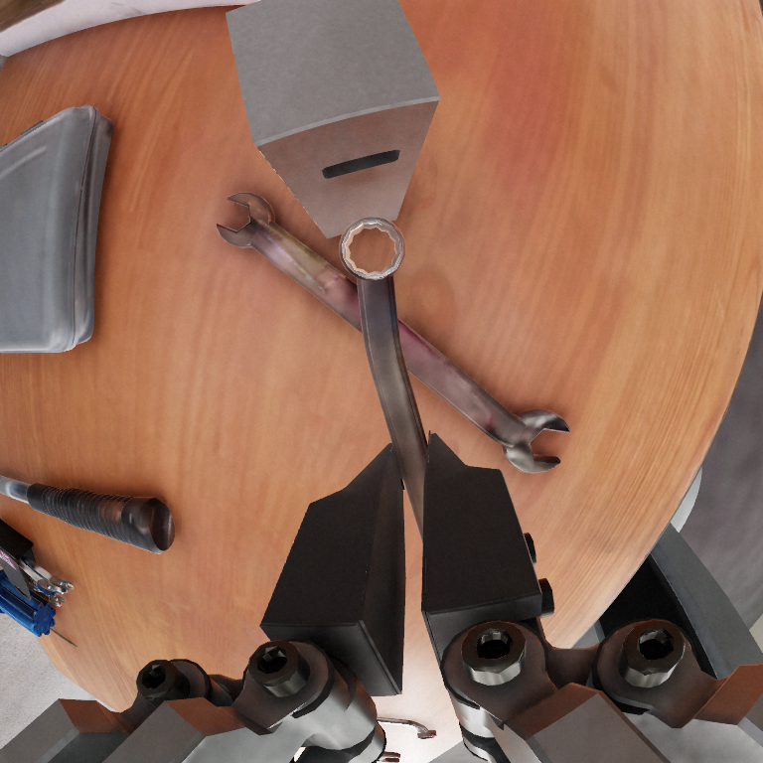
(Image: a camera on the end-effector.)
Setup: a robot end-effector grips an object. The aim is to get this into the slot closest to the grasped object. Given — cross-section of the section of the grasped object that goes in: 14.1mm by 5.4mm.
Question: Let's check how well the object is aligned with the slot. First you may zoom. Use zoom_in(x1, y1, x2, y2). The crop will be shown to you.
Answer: zoom_in(180, 60, 550, 430)
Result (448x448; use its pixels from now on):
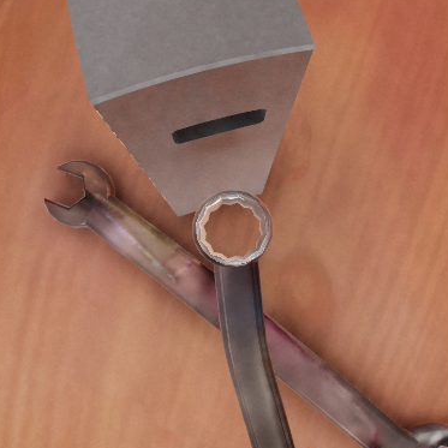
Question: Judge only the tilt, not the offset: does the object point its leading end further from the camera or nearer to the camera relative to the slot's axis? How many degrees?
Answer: 0 degrees
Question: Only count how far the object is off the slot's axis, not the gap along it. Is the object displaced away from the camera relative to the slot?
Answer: Yes
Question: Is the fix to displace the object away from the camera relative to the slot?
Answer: No
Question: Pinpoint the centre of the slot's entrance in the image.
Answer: (219, 126)
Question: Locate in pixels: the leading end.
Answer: (222, 192)
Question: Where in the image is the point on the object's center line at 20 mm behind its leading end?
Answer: (252, 298)
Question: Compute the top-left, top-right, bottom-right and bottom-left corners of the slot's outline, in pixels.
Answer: (170, 131), (266, 107), (263, 122), (175, 145)
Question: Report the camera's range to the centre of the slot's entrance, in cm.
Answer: 8.1 cm
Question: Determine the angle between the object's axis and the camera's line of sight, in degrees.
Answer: 78
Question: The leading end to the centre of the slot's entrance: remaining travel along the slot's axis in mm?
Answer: 10.9 mm
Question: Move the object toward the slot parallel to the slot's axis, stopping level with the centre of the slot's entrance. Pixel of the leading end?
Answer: (206, 138)
